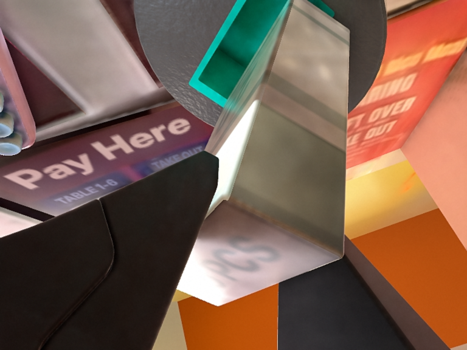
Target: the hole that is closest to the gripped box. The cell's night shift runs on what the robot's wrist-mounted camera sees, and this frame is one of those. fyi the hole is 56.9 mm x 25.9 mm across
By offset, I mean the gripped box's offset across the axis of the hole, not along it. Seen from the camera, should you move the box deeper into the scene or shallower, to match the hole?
Deeper
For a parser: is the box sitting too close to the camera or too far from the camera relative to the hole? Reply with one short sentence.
It is too close to the camera.
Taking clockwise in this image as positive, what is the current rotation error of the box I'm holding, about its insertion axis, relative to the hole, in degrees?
-5°
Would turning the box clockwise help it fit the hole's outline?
Yes.
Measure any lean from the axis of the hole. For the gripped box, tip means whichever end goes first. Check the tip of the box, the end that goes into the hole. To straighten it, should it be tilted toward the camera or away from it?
Toward the camera
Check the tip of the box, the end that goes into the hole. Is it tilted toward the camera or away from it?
Away from it
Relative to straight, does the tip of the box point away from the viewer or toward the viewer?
away
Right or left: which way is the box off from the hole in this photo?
It's off to the right.
